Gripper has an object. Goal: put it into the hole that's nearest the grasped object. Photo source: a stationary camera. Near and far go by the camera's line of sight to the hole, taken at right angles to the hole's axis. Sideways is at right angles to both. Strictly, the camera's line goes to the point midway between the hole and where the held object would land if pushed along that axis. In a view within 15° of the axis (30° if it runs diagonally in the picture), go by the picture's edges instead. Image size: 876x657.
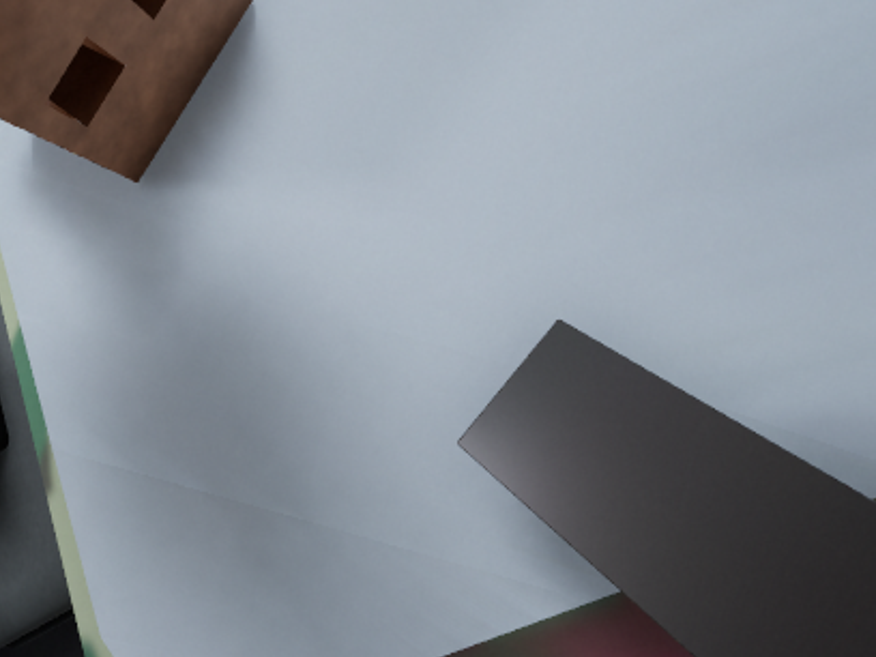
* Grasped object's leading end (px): [526, 393]
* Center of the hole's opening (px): [86, 84]
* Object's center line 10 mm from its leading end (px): [719, 532]
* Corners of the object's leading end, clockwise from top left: [555, 316], [593, 349], [502, 459], [453, 441]
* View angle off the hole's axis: 42.9 deg
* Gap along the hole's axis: 61.7 mm
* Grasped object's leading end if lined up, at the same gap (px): [549, 360]
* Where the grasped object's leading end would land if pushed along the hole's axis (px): [80, 101]
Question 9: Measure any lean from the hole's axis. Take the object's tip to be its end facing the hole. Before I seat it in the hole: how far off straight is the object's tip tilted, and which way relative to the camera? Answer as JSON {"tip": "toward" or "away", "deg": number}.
{"tip": "away", "deg": 15.2}
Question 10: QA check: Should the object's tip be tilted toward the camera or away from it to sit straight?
The tip should be tilted 15.2° toward the camera.
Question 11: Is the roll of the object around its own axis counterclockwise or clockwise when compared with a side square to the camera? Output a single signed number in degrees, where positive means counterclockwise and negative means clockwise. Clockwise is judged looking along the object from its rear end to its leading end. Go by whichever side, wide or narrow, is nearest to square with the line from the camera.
2.1
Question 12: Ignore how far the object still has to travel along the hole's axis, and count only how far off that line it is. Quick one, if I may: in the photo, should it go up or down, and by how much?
Up, 3.1 mm
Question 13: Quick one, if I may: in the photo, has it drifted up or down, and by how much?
Down, 3.1 mm
